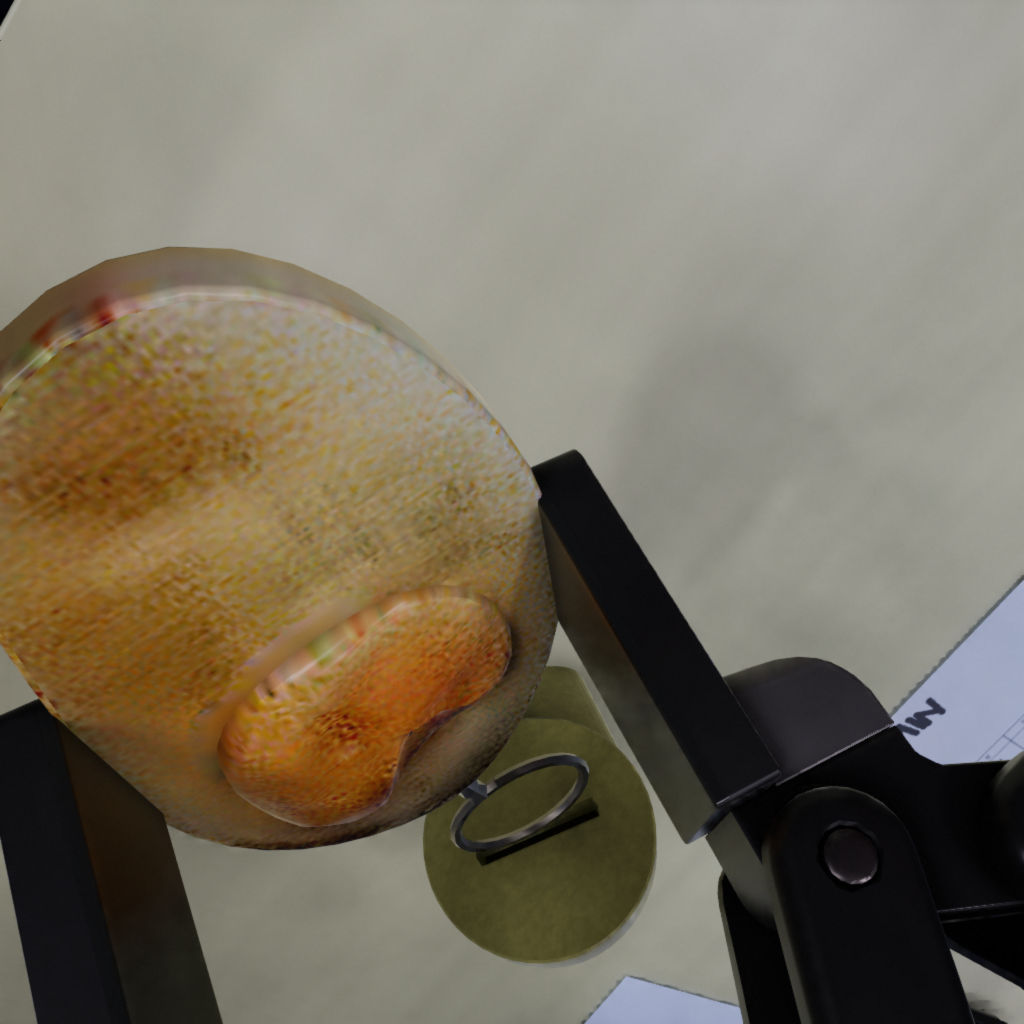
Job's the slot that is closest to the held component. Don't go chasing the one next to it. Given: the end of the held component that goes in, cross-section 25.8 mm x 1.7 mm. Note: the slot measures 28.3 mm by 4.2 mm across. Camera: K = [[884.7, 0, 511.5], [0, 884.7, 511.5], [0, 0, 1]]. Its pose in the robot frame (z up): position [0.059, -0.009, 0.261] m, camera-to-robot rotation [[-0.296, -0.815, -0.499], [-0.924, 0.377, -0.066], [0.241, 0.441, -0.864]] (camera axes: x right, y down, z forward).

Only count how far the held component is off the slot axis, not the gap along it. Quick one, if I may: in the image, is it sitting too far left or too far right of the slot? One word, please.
right
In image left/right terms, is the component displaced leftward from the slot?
No
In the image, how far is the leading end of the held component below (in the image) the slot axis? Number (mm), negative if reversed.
+6
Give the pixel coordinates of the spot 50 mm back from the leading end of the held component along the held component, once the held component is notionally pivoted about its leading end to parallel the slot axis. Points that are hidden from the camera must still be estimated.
[489, 753]
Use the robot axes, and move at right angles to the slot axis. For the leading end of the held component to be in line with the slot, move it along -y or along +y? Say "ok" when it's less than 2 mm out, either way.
ok
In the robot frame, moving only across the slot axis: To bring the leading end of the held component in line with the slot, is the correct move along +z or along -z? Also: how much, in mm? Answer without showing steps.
-z, 6 mm
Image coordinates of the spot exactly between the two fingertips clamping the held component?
[313, 597]
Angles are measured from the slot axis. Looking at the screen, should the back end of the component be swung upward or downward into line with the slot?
downward
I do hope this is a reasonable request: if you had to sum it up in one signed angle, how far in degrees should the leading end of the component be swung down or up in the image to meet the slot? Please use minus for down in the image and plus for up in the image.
+7.4°
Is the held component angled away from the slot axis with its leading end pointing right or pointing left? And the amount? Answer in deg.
Right, 3.7°
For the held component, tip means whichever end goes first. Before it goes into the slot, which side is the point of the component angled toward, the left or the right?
It's angled toward the right.
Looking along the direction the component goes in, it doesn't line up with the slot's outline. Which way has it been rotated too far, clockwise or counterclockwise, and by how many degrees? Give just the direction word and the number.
counterclockwise 6.5
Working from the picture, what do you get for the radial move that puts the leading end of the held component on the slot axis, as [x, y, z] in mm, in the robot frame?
[3.2, 1.3, -5.9]
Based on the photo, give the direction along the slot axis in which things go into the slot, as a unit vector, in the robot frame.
[-0.88, 0.00, -0.48]
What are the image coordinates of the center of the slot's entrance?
[537, 831]
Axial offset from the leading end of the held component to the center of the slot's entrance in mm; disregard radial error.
Hard to tell when looking along the axis: probably 25 to 46 mm. A side view would help.
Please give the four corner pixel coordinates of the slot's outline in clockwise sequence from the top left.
[473, 848], [593, 796], [601, 814], [479, 867]
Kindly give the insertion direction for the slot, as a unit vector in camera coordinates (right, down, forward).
[0.14, 0.50, 0.85]
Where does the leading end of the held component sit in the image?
[535, 828]
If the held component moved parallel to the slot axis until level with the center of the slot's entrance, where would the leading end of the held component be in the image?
[554, 859]
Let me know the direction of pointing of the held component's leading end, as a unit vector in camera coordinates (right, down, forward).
[0.21, 0.60, 0.77]
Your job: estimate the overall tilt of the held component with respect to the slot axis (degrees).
8.3°
